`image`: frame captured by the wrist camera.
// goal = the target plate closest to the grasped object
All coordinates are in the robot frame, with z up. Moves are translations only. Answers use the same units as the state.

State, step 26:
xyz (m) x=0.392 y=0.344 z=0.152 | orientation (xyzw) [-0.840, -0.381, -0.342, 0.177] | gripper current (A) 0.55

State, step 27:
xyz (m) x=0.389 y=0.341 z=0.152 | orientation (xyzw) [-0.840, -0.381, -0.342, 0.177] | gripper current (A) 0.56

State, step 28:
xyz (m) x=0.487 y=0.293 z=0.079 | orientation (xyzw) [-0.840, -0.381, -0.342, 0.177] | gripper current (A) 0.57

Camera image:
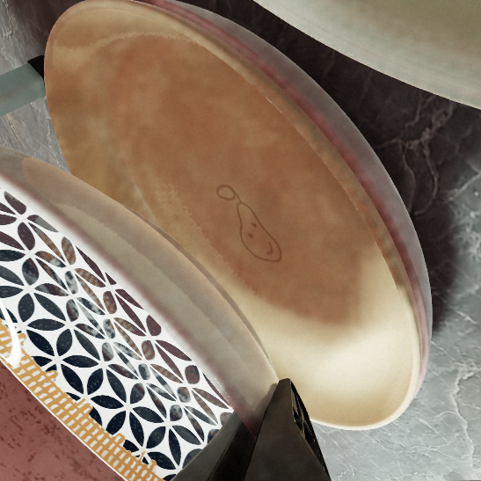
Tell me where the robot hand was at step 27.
x=0.389 y=0.341 z=0.152
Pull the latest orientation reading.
[-0.840, -0.381, -0.342, 0.177]
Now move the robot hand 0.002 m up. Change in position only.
x=0.000 y=0.000 z=0.002
